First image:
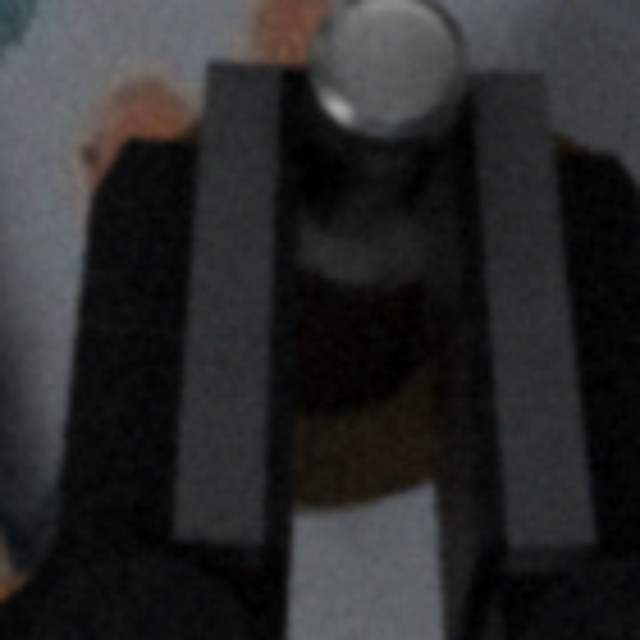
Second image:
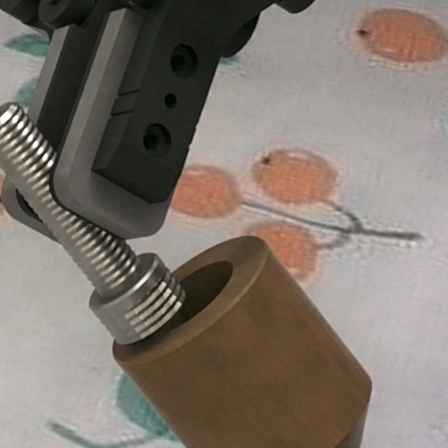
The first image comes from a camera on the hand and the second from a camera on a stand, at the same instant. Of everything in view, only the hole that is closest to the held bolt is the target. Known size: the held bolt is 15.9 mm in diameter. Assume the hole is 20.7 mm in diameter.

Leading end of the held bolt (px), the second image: x=153, y=319
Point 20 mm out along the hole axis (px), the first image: x=334, y=256
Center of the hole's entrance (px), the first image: x=320, y=292
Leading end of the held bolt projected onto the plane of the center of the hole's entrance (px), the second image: x=158, y=325
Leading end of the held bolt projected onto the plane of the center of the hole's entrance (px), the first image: x=349, y=207
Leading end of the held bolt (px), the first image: x=350, y=204
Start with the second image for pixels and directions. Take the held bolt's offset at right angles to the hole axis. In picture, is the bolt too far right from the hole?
No
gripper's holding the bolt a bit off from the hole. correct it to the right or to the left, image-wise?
to the right
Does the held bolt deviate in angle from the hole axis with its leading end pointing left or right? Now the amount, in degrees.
1° left
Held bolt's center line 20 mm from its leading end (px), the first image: x=363, y=156
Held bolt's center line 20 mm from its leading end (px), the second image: x=90, y=238
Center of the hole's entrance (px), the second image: x=187, y=298
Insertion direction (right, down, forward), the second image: [0.60, 0.74, 0.29]
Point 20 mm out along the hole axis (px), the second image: x=123, y=217
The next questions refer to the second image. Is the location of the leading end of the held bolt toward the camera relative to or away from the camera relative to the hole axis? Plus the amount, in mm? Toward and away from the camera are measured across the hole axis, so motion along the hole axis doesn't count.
1.8 mm toward
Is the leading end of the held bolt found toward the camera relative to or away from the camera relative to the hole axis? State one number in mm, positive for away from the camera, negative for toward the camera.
-1.8
